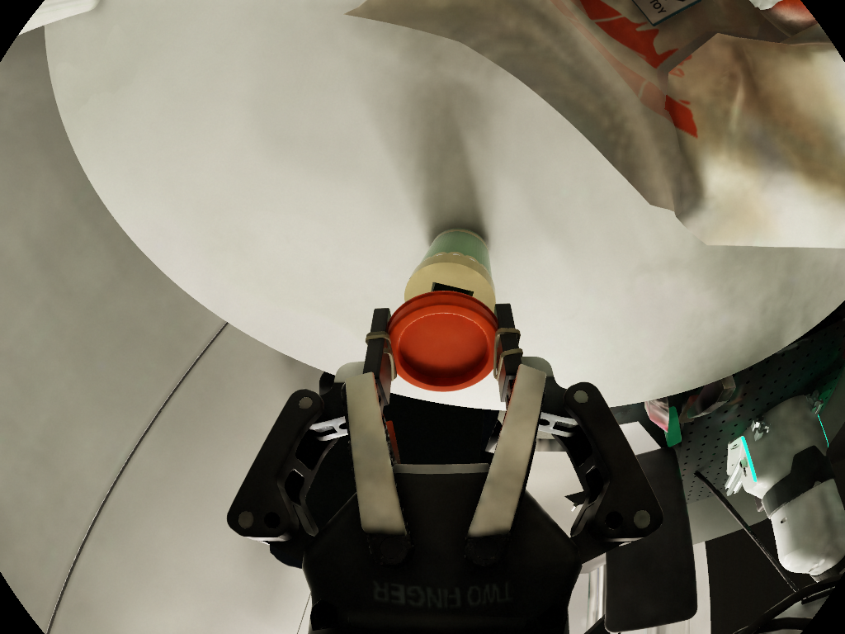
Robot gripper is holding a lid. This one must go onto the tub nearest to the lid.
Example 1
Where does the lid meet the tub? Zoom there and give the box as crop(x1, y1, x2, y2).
crop(350, 160, 580, 390)
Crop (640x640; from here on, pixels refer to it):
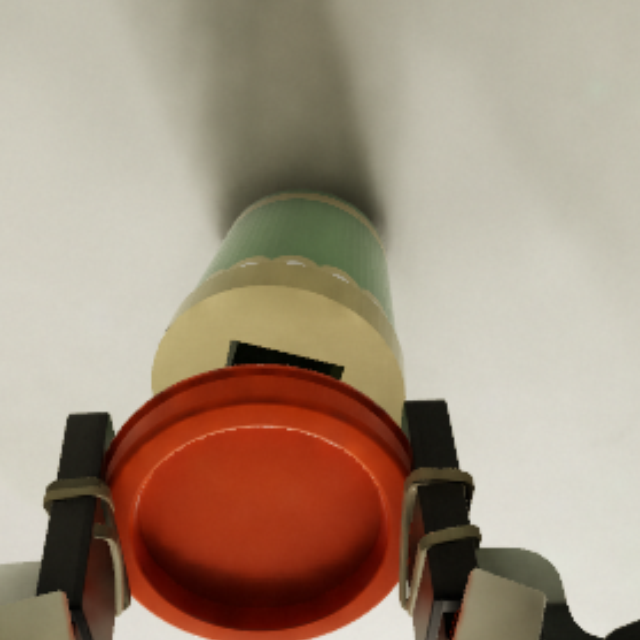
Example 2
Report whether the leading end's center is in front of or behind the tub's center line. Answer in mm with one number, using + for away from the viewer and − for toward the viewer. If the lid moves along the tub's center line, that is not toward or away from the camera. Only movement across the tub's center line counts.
+0.8
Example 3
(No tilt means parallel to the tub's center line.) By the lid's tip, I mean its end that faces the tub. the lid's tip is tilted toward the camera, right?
no
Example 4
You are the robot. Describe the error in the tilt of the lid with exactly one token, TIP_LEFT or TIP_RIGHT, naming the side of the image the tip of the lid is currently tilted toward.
TIP_LEFT
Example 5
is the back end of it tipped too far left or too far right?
right
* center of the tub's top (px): (276, 397)
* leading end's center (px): (259, 506)
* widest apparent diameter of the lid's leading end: 325 px
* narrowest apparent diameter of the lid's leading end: 259 px
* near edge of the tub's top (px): (299, 288)
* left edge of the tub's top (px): (150, 371)
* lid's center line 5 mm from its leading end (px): (260, 526)
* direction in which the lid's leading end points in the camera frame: [0.04, -0.55, 0.83]
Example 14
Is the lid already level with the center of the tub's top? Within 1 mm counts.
no
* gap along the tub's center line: 27.6 mm
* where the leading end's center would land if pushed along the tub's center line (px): (281, 402)
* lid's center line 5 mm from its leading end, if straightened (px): (255, 529)
